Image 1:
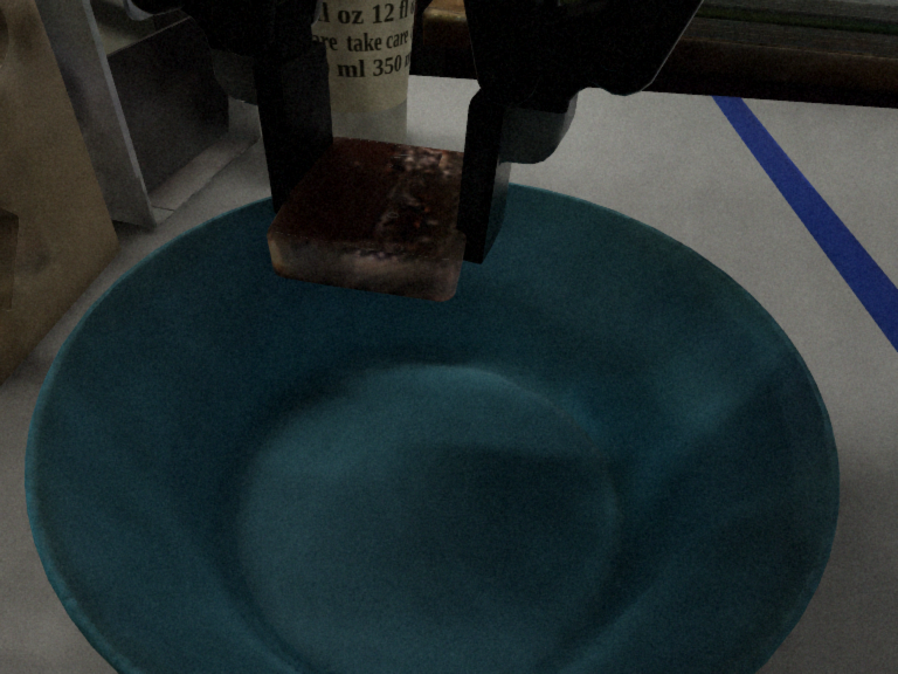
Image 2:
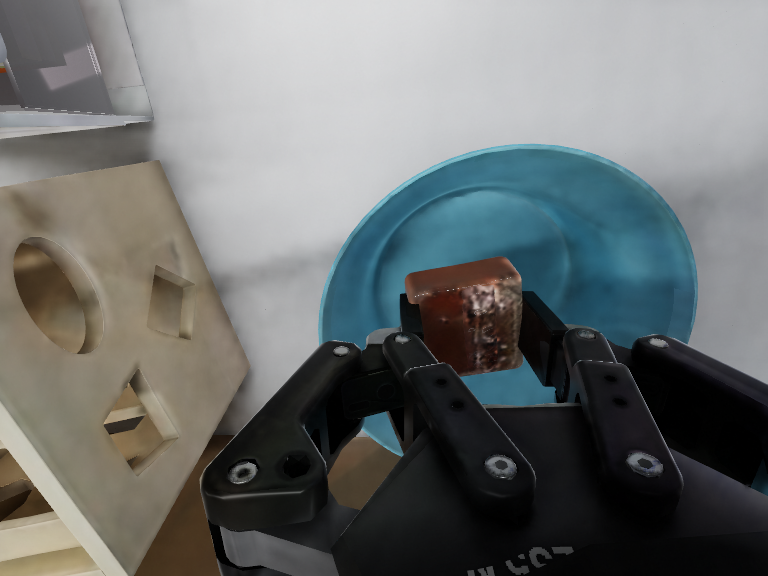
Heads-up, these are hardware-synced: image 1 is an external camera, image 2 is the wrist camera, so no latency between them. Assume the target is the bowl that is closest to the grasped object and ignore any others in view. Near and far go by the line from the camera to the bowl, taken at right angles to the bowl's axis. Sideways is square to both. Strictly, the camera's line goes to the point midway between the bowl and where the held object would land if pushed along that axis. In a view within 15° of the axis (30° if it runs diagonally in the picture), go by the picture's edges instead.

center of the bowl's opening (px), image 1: (443, 346)
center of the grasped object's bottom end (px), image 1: (383, 236)
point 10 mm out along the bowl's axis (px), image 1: (445, 314)
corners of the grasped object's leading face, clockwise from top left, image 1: (326, 180), (478, 198), (453, 306), (267, 281)
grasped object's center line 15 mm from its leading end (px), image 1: (380, 184)
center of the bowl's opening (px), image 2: (503, 338)
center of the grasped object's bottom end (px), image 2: (459, 311)
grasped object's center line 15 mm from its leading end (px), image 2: (465, 330)
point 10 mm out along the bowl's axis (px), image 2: (508, 349)
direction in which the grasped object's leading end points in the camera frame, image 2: [0.00, -0.43, 0.90]
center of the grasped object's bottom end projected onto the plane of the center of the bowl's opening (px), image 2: (454, 299)
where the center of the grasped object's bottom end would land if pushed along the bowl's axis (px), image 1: (383, 277)
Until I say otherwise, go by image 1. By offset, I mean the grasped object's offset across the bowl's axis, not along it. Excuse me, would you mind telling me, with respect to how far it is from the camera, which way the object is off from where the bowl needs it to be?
Too far from the camera
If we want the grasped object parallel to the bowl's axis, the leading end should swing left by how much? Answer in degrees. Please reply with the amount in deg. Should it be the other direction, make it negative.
+1
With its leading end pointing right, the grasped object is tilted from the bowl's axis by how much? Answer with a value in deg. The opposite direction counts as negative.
+1
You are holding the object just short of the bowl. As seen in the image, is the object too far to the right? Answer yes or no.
No
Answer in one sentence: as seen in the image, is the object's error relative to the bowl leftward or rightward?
Its error is leftward.
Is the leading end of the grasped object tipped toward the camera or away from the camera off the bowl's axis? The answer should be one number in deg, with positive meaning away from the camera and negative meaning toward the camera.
+3
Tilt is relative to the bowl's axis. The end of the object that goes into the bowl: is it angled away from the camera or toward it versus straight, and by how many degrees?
Away from the camera, 3°
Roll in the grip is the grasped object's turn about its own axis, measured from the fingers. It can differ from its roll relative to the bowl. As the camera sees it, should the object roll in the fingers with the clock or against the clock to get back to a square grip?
with the clock
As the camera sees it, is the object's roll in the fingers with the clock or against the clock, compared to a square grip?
against the clock
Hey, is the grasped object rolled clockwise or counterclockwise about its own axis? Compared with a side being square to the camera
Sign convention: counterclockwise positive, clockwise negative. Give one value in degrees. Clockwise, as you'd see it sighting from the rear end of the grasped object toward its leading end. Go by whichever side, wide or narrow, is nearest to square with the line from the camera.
-15
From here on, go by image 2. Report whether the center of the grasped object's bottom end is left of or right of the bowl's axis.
left
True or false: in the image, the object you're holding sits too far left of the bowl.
True
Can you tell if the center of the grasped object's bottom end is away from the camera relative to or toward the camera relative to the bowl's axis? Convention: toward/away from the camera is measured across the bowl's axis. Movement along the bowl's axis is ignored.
toward
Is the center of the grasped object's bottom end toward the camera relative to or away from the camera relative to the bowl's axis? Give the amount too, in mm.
toward, 29.0 mm
